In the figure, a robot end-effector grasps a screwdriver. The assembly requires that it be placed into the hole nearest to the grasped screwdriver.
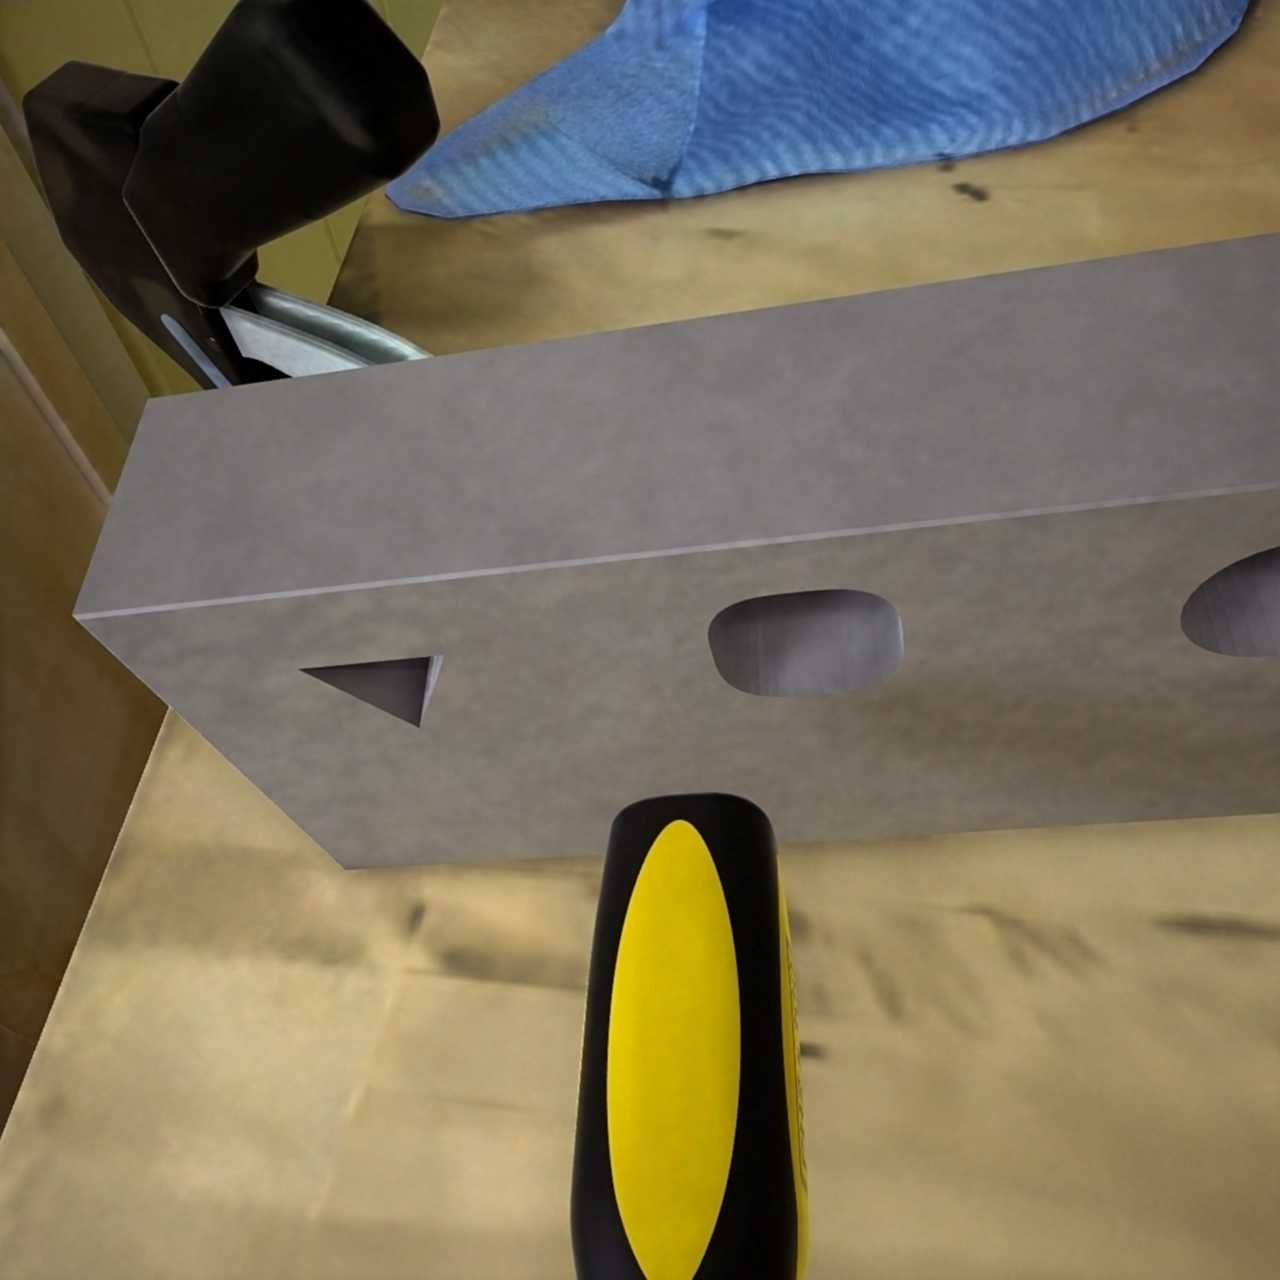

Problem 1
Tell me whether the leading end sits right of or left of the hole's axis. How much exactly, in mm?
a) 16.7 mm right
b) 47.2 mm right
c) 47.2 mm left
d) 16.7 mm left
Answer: d
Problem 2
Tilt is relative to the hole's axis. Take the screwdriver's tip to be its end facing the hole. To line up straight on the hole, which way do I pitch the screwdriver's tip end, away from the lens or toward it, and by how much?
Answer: Toward the lens, 4°
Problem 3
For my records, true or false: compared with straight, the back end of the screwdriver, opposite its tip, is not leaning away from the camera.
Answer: True
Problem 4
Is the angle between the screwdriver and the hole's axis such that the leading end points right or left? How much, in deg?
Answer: 0°
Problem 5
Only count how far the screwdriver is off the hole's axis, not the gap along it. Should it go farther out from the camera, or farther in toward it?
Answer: Farther in toward the camera, 4.6 mm.
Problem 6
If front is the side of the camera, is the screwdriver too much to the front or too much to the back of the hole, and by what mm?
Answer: Too much to the back, 4.6 mm.
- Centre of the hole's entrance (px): (806, 646)
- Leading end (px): (695, 820)
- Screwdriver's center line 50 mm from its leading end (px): (691, 1201)
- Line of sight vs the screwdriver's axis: 61°
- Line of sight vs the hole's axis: 57°
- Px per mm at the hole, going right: 6.8
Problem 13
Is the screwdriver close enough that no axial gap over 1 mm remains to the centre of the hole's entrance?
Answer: No
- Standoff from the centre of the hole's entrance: 25.7 mm
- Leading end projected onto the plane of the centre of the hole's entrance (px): (695, 665)
